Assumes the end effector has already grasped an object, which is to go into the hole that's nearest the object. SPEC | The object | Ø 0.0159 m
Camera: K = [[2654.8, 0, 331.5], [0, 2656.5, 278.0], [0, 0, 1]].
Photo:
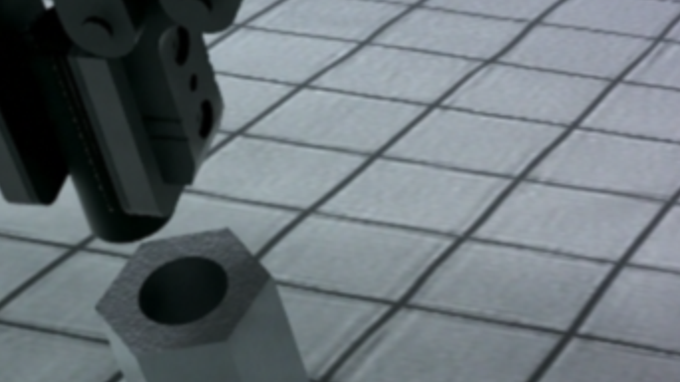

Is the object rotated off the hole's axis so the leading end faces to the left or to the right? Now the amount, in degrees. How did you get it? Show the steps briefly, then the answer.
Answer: Leading end at (132, 211)
30 mm back along its center line: (83, 81)
If it were straight, that would be at (82, 84)
The difference has a component of 2.0 px to the right
At about 6.14 px/mm, that's 2.0 / 6.14 = 0.3 mm
Its back end leans asin(0.3 / 30) = 1° that way, so its leading end points to the left
Answer: 1° left

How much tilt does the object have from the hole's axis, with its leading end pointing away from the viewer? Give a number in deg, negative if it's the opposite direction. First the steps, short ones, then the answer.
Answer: If it were straight, the object would be seen about 48° from end-on
It's seen about 49° from end-on
Its back end leans 49 - 48 = 1° away from the viewer, so its leading end points toward the viewer
Answer: -1

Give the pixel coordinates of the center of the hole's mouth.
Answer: (183, 290)

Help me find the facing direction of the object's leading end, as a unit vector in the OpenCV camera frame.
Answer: [0.21, 0.69, 0.69]

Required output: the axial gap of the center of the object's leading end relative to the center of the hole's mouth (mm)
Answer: 23.4

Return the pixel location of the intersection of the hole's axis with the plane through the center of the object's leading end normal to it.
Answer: (147, 199)
